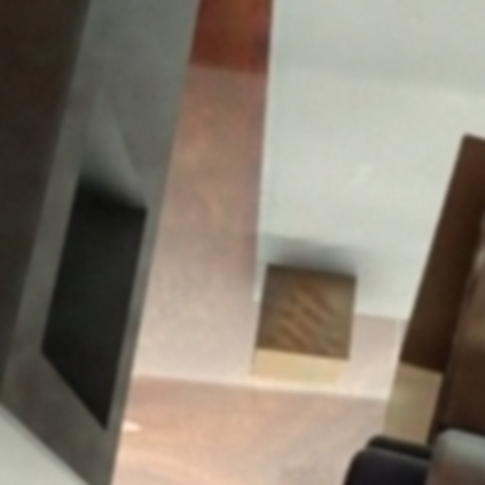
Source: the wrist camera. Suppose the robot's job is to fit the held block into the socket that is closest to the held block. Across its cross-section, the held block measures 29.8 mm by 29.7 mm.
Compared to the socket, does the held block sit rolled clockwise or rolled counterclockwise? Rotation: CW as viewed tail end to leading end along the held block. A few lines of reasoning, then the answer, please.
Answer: Across its leading end, its midline runs from [386, 408] to [447, 197]
Matched to the socket, that would run from [386, 411] to [448, 193]
So it's rolled about 4° clockwise
=> Clockwise
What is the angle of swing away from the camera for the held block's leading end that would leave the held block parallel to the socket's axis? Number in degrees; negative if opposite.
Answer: -4
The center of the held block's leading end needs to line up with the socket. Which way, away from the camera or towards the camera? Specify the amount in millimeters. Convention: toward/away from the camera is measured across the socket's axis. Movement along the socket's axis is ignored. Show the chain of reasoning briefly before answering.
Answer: Leading end at [418, 297], socket at [103, 268]
Gap along the axis ≈ 37.9 mm
Pushed straight in, it lands at [106, 269]
Its miss has a component of 3.7 px away from the camera
Scale that way ≈ 2.18 px/mm
Offset = 3.7 / 2.18 = 1.7 mm
=> 1.7 mm towards
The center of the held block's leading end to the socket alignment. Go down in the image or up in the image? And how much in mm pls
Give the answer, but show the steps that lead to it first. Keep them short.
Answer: Leading end at [418, 297], socket at [103, 268]
Gap along the axis ≈ 37.9 mm
Pushed straight in, it lands at [106, 269]
Its miss has a component of 1.0 px down in the image
Scale that way ≈ 8.33 px/mm
Offset = 1.0 / 8.33 = 0.1 mm
=> 0.1 mm up
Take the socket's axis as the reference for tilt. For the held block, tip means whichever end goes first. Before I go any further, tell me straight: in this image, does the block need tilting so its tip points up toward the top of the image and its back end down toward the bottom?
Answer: No
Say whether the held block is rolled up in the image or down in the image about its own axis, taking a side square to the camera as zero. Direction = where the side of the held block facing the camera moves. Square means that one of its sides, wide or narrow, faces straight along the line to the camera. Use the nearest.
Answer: Up
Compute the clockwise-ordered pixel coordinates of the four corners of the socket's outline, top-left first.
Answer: [99, 77], [148, 209], [106, 432], [39, 351]
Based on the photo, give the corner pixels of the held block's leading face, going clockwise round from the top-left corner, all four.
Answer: [464, 130], [434, 252], [378, 447], [397, 360]
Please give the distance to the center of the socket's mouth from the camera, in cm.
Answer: 12.7 cm
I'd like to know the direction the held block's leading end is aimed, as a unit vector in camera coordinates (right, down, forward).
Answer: [-0.96, -0.27, 0.04]
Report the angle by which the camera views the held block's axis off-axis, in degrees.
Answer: 89
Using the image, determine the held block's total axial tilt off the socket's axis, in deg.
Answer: 11
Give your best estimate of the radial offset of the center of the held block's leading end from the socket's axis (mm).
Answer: 1.7
